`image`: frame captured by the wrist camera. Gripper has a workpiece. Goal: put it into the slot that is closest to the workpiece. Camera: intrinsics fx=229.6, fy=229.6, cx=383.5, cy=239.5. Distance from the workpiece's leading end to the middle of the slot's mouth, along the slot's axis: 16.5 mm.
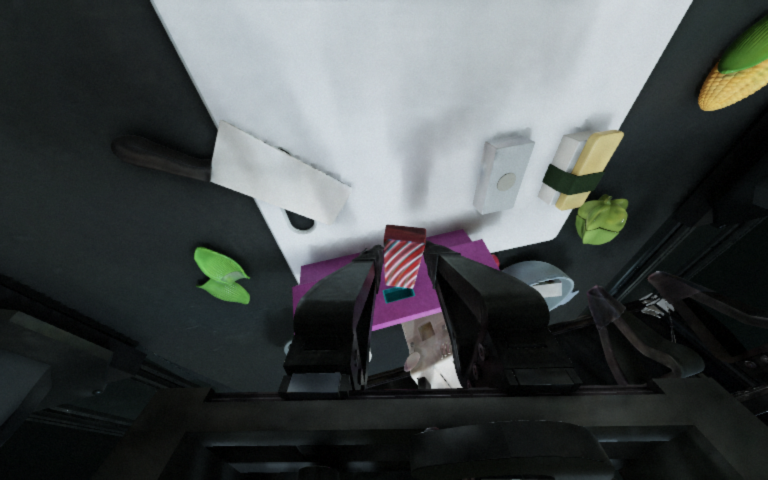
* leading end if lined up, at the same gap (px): [399, 286]

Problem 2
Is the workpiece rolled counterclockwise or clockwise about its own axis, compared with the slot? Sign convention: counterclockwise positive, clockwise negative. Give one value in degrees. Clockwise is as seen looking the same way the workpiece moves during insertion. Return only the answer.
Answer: -22

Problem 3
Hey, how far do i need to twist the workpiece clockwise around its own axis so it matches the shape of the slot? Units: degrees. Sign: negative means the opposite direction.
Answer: -22

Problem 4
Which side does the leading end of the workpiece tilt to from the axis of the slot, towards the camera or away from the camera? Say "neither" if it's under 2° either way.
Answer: neither

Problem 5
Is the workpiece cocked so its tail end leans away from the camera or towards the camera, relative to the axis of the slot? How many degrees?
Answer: 1° away

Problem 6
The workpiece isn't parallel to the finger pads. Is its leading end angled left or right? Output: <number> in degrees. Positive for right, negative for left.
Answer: -1

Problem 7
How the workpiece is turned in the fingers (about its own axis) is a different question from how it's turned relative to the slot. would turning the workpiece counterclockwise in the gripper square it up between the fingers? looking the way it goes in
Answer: yes

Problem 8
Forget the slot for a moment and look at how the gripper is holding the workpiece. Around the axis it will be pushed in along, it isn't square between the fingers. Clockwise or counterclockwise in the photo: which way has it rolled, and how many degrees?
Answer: clockwise, 9 degrees
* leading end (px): [399, 281]
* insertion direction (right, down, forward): [0.04, 0.52, 0.85]
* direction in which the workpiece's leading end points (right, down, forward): [0.01, 0.53, 0.85]

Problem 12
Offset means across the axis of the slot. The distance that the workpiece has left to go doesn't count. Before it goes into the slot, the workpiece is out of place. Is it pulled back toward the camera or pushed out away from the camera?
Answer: Pushed out

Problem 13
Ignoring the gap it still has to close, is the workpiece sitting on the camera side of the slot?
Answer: No
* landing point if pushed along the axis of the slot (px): [399, 287]
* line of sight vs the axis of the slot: 18°
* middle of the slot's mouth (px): [398, 293]
